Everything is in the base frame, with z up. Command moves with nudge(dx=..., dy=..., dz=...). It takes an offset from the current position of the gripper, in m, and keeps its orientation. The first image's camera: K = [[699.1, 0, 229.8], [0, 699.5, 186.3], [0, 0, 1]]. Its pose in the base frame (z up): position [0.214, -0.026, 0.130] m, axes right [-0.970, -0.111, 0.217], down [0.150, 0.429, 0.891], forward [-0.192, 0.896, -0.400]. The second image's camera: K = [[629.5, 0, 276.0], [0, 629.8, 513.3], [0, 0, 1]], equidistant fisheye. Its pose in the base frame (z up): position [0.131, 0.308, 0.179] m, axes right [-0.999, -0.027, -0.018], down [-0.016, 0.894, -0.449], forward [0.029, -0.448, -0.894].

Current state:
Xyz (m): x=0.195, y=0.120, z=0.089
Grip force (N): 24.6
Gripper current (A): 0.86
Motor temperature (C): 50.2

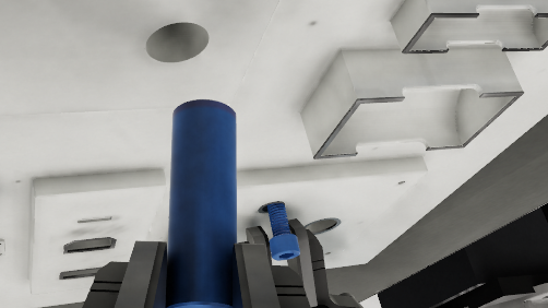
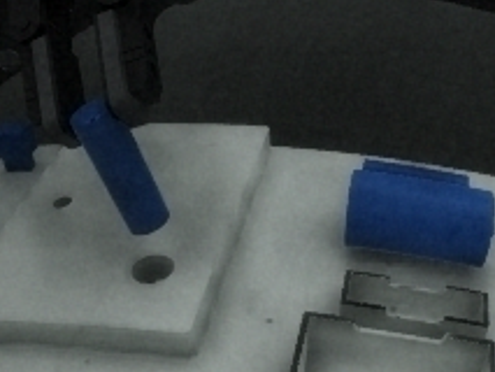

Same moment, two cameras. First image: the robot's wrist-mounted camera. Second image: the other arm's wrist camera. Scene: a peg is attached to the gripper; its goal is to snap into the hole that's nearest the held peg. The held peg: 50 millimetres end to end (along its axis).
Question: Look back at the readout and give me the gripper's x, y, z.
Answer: x=0.195, y=0.120, z=0.089
